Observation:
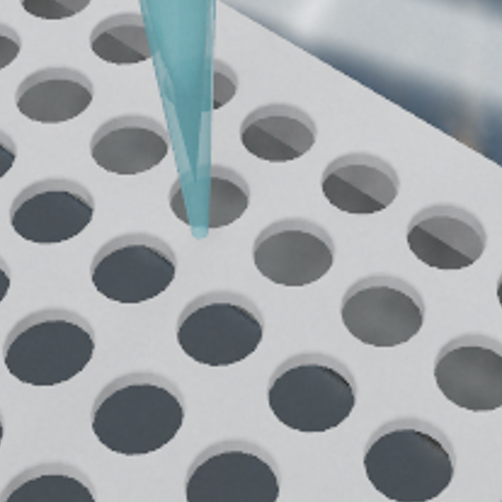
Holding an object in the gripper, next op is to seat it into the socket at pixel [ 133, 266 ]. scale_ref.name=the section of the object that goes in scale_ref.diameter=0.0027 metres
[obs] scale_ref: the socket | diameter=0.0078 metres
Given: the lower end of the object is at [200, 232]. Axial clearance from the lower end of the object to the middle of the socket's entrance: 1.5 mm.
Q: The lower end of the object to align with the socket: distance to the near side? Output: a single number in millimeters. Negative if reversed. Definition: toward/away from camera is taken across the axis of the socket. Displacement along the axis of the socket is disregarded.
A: 2
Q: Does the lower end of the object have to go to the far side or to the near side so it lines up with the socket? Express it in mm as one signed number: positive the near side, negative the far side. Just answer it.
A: 2
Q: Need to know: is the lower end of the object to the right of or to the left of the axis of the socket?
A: Right
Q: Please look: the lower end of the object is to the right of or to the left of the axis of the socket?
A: Right
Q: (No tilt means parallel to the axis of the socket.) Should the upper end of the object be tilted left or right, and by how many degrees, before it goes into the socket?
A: Right, 3 degrees
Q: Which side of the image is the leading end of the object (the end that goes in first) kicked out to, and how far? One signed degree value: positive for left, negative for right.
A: -3°
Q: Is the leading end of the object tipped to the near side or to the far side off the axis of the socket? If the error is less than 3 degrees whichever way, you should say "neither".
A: neither
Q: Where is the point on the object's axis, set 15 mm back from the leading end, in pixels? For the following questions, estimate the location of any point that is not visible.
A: [190, 128]
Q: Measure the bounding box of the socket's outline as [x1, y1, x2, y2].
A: [90, 232, 175, 301]
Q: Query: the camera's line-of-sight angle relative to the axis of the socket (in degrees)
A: 37
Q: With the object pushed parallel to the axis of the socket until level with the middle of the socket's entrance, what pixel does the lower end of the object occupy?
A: [199, 242]
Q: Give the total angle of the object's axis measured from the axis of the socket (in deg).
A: 4
